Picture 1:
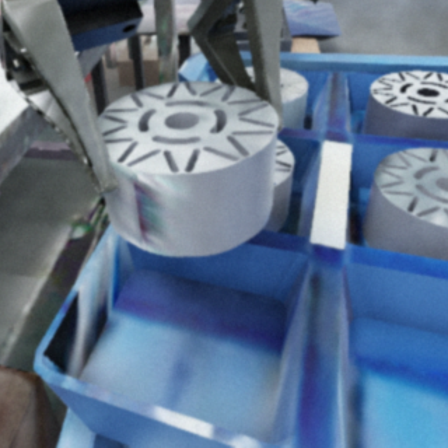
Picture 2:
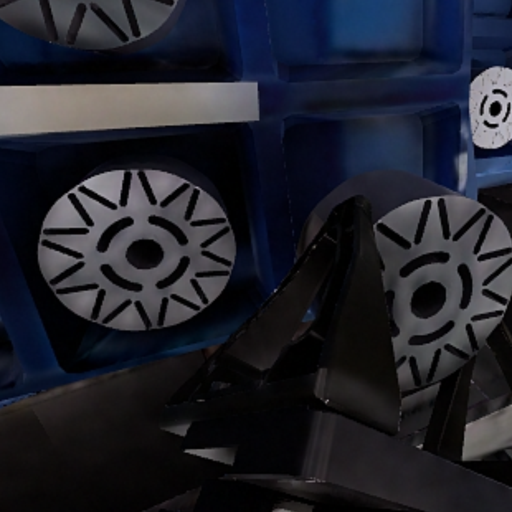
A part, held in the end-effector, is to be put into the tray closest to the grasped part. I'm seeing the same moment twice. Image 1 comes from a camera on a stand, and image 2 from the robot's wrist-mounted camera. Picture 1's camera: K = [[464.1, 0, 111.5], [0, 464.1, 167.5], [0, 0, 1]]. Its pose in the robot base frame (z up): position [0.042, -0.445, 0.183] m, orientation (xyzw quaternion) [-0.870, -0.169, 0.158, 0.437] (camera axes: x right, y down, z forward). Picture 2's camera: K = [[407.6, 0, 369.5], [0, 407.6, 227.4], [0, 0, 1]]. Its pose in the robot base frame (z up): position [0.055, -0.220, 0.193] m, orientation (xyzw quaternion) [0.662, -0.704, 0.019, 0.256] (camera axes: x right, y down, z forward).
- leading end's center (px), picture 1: x=186, y=197
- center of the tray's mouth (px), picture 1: x=183, y=306
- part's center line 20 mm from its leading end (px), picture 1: x=184, y=162
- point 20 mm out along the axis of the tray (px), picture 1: x=182, y=278
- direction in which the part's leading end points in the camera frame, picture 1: [0.14, 0.81, 0.56]
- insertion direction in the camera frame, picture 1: [0.13, 0.81, 0.57]
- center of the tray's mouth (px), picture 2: x=381, y=209
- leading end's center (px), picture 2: x=380, y=254
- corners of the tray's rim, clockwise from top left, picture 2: x=278, y=115, x=461, y=100, x=455, y=277, x=302, y=316
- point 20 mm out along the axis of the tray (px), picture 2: x=397, y=220
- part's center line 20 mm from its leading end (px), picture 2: x=401, y=274
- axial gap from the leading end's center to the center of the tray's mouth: 49 mm
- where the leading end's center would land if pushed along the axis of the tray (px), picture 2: x=343, y=221
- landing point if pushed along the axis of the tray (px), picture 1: x=190, y=270
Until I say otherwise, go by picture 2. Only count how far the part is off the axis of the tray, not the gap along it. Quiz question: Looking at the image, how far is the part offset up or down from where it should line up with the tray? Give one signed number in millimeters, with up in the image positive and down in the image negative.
-4 mm
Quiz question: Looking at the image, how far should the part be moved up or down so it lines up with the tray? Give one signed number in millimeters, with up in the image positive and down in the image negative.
+4 mm
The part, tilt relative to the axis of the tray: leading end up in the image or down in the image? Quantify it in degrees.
1 degree up
